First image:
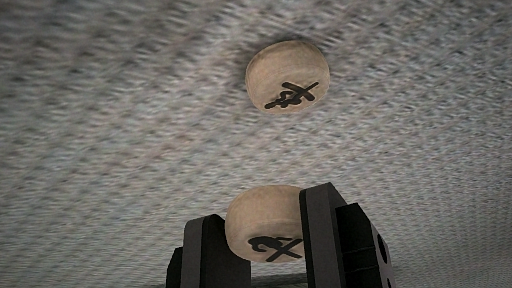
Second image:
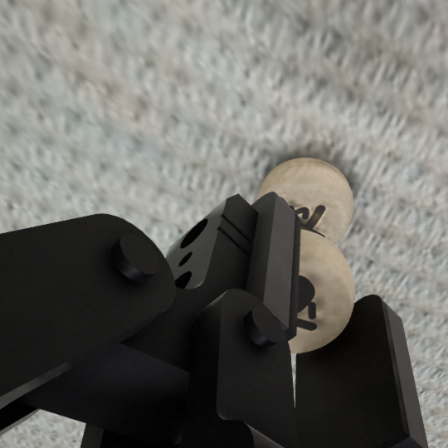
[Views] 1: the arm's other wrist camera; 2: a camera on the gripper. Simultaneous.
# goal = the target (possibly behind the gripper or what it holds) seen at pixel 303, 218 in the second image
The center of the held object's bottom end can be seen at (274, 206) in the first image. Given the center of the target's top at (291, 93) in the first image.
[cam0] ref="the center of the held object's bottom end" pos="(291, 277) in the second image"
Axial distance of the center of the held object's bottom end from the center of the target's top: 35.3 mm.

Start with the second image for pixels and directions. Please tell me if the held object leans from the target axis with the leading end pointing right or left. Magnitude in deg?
2.7 degrees left
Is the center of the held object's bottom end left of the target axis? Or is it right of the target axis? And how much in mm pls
1.3 mm left
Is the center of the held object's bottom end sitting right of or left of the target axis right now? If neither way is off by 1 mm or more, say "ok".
Left
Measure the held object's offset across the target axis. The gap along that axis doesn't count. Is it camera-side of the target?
Yes.
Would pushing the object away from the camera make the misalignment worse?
No
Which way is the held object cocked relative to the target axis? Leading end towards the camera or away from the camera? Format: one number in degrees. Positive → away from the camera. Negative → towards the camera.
11.3
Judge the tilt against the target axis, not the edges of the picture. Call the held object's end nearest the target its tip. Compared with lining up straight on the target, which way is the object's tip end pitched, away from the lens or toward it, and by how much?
Away from the lens, 11.3°
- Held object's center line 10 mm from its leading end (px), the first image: (276, 243)
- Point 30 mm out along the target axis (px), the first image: (317, 184)
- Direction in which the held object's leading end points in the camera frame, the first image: [-0.03, -0.81, 0.58]
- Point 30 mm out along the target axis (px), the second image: (294, 303)
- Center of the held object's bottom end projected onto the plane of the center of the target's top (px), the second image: (303, 175)
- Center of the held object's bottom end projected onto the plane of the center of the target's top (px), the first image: (248, 93)
